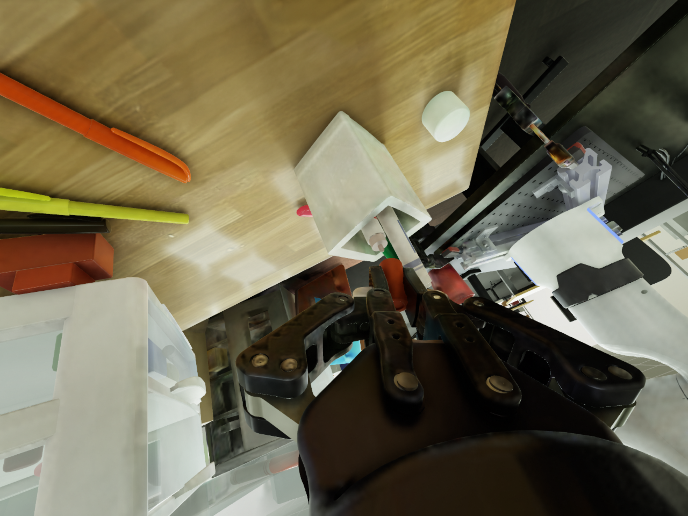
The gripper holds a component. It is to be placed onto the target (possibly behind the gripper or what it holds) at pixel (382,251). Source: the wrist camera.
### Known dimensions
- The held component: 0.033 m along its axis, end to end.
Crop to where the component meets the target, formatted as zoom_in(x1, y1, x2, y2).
zoom_in(350, 220, 450, 320)
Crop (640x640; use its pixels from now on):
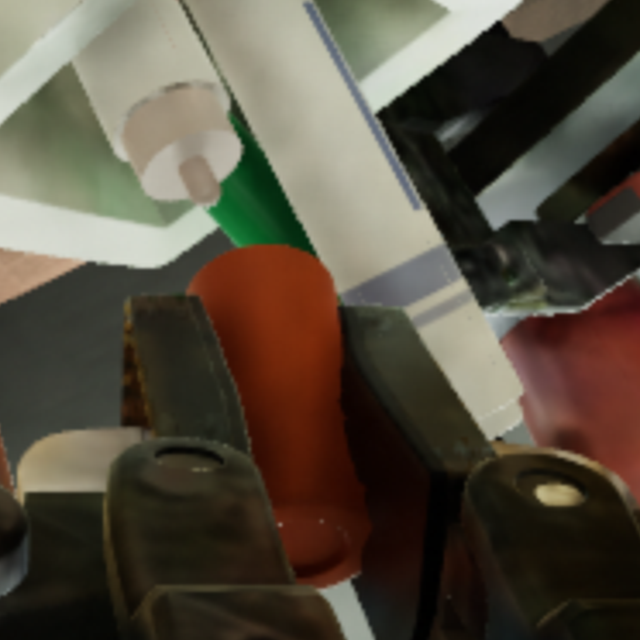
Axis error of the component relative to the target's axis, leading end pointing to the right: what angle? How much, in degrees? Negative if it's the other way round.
+12
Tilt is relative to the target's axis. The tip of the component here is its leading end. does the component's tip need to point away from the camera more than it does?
no
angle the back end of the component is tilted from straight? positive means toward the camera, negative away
+26°
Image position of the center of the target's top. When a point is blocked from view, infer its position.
[211, 203]
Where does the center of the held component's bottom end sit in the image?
[259, 296]
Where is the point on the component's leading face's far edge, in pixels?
[276, 345]
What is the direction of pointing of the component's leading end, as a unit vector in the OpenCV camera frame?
[0.02, -0.68, 0.73]
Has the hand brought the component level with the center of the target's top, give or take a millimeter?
no
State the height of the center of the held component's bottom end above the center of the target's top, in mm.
12.3 mm
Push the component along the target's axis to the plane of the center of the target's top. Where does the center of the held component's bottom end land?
[211, 202]
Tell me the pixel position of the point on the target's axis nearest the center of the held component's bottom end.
[259, 297]
